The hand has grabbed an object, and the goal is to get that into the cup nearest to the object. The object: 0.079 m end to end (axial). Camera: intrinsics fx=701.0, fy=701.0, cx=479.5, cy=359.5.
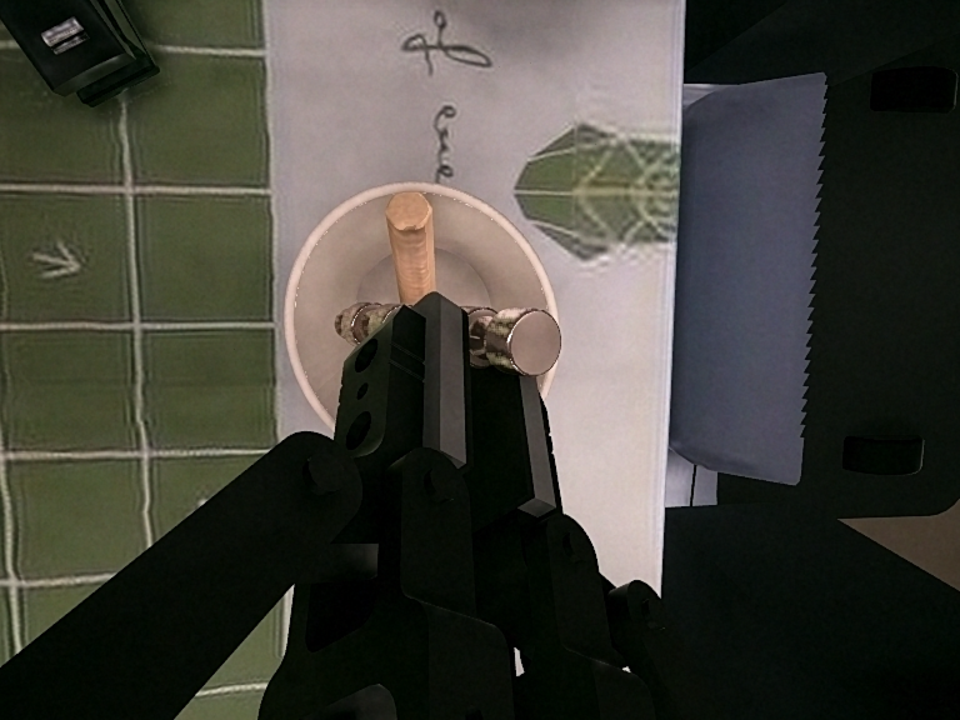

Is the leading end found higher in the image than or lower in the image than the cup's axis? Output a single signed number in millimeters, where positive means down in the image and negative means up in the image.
-2.7
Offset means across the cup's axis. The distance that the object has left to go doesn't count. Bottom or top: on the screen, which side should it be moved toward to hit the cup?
bottom
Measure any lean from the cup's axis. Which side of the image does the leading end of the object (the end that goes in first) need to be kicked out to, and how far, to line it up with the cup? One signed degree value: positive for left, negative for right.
-28°
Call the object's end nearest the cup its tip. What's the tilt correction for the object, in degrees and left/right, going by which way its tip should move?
28° right
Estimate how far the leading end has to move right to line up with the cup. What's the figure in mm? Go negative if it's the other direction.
19.2
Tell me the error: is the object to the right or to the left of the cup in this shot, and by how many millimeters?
To the left, 19.2 millimeters
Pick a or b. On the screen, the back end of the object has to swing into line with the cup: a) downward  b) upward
a
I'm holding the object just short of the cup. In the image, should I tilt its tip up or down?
Up
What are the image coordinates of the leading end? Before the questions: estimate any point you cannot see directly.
[348, 323]
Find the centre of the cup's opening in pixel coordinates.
[422, 332]
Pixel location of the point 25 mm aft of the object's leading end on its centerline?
[391, 328]
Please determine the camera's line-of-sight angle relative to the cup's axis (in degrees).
6 degrees
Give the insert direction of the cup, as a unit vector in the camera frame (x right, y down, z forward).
[-0.10, -0.13, 0.99]
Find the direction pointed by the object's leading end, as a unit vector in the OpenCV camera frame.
[-0.55, -0.08, 0.83]
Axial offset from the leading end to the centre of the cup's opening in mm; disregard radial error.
Can't tell exactly from nearly end-on: about 0 to 9 mm. A side view would settle it.
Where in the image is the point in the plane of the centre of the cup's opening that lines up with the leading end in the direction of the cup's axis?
[348, 323]
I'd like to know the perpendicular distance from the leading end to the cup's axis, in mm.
19.3 mm
